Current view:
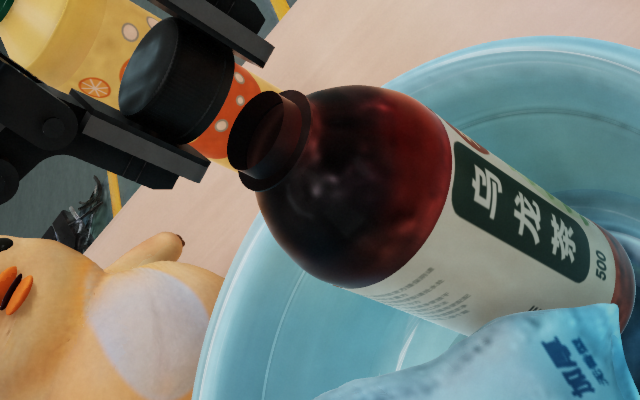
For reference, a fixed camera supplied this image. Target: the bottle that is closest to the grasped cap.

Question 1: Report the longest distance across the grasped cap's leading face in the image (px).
110 px
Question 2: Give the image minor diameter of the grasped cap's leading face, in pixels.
48 px
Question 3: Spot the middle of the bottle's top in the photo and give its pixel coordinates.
[272, 139]
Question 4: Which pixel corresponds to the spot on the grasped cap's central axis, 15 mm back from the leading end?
[155, 69]
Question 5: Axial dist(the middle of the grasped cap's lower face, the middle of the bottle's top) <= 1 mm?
No
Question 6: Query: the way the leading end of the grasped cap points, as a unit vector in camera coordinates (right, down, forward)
[0.72, 0.36, 0.60]
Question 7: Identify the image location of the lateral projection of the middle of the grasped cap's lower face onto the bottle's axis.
[206, 105]
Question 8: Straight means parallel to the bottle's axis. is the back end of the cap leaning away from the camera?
yes
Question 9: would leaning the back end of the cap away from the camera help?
no
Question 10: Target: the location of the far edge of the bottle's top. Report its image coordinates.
[246, 126]
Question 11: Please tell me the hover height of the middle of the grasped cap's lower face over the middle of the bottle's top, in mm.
24 mm
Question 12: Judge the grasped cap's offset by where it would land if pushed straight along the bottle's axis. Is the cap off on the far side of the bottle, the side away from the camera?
Yes
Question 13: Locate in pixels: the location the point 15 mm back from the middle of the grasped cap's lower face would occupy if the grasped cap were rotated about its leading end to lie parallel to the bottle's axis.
[155, 70]
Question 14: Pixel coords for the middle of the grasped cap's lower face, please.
[200, 94]
